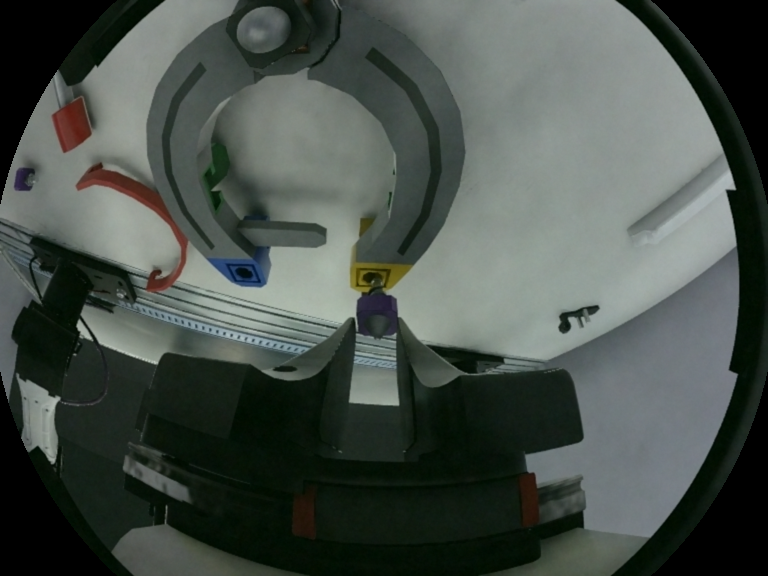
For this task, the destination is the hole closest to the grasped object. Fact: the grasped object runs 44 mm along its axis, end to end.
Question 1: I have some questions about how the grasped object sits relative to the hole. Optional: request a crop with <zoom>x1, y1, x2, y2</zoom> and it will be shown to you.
<zoom>330, 250, 430, 350</zoom>
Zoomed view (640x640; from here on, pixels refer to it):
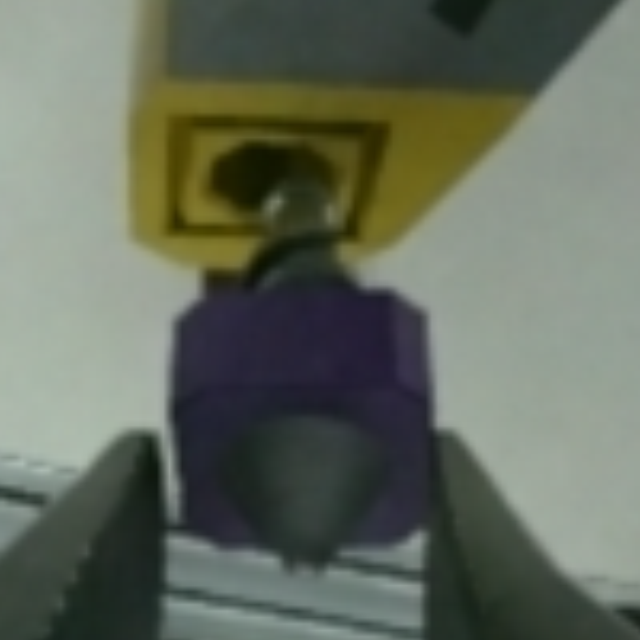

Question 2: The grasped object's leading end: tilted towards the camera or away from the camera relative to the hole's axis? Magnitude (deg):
Away, 14°

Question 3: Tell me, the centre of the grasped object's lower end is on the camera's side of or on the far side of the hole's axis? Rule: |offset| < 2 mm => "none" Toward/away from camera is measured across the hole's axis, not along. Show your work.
Leading end at [299, 195], hole at [271, 183]
Gap along the axis ≈ 1.8 mm
Pushed straight in, it lands at [299, 179]
Its miss has a component of 3.6 px towards the camera
Scale that way ≈ 5.99 px/mm
Offset = 3.6 / 5.99 = 0.6 mm
Final answer: none

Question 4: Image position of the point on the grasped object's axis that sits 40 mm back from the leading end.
[305, 531]

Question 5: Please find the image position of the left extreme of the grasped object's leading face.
[266, 196]

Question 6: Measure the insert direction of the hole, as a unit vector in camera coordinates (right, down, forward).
[-0.03, -0.84, 0.54]

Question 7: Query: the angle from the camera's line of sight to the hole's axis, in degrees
55°

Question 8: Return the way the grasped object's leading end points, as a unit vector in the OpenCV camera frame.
[-0.03, -0.68, 0.73]

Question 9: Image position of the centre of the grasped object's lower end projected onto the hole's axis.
[271, 199]

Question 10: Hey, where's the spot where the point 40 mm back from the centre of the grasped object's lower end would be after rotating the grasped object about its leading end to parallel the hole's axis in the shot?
[308, 592]
